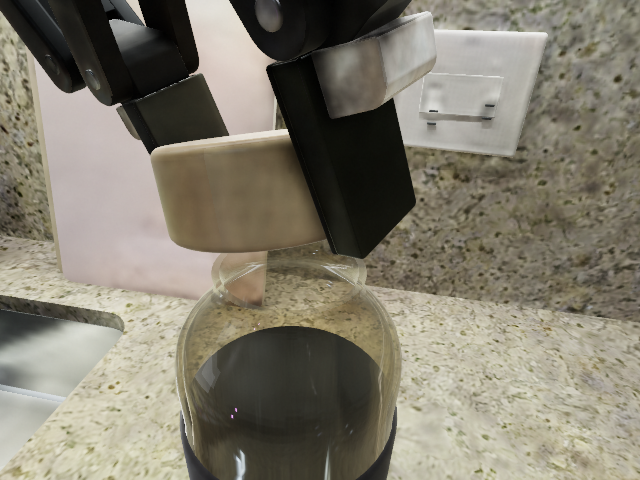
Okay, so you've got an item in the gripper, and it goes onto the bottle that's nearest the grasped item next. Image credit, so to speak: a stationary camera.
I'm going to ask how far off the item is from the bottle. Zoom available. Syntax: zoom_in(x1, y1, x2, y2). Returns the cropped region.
zoom_in(130, 30, 510, 410)
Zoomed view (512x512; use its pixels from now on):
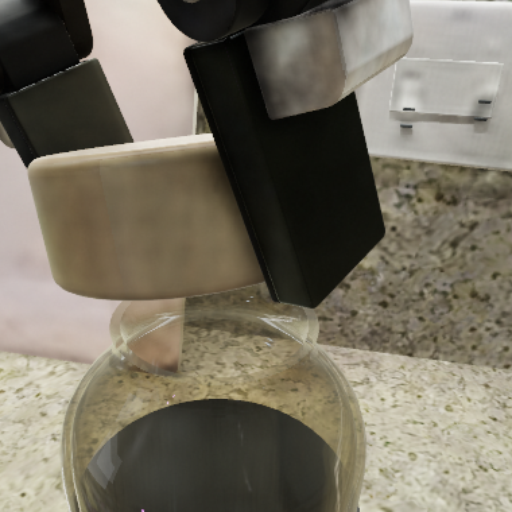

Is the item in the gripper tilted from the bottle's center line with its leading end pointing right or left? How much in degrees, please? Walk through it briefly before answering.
Leading end at [196, 258]
20 mm back along its center line: [180, 146]
If it were straight, that would be at [194, 150]
The difference has a component of 15.4 px left
At about 5.96 px/mm, that's 15.4 / 5.96 = 2.6 mm
Its top leans asin(2.6 / 20) = 7° that way, so its leading end points right
So: right, 7°

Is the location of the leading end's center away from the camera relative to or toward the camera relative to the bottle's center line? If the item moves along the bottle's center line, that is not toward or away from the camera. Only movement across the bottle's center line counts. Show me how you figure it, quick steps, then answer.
Leading end at [196, 258], bottle at [215, 317]
Gap along the axis ≈ 13.8 mm
Pushed straight on, it lands at [198, 321]
Its miss has a component of 3.3 px toward the camera
Scale that way ≈ 2.76 px/mm
Offset = 3.3 / 2.76 = 1.2 mm
So: toward

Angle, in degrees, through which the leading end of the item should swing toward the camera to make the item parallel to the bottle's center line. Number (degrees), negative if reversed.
-12
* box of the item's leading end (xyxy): [55, 227, 334, 306]
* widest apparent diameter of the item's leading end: 281 px
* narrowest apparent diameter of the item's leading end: 70 px
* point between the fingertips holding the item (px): [218, 269]
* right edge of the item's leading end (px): [330, 240]
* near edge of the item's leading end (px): [189, 303]
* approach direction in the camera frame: [-0.04, 0.87, 0.48]
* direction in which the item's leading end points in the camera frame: [0.11, 0.95, 0.30]
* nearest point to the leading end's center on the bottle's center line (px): [215, 255]
